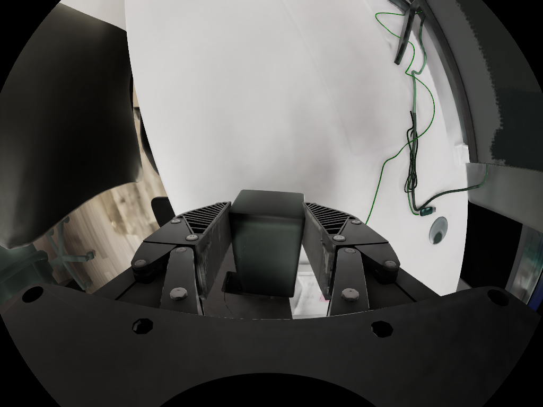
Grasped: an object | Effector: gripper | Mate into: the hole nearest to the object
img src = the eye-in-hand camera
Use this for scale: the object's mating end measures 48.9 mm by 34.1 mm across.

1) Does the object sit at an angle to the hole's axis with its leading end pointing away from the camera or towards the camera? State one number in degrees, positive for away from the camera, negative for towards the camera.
18
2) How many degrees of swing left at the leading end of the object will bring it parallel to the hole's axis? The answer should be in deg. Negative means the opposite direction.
8
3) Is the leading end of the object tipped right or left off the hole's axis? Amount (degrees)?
right, 8 deg
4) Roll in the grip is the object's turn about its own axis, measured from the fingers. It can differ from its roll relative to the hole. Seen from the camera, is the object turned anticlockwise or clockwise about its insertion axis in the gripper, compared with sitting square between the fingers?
Clockwise
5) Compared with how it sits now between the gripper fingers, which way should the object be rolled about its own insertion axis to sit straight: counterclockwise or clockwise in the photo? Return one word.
counterclockwise
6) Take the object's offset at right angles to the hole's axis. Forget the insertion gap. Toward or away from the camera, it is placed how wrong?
Too much toward the camera
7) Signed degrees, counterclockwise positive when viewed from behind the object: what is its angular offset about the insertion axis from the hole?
-7
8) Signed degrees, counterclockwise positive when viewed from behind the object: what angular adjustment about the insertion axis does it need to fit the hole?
+7
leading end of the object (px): (269,281)
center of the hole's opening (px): (249,284)
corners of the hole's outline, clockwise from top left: (226,270), (274,277), (276,299), (220,291)
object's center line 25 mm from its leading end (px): (269,264)
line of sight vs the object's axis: 37 deg
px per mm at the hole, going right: 1.0
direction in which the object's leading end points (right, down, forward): [-0.01, 0.86, 0.52]
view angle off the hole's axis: 53 deg
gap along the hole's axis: 9.4 mm
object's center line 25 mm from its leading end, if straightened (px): (273,259)
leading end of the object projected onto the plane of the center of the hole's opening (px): (267,289)
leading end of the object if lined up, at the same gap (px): (250,277)
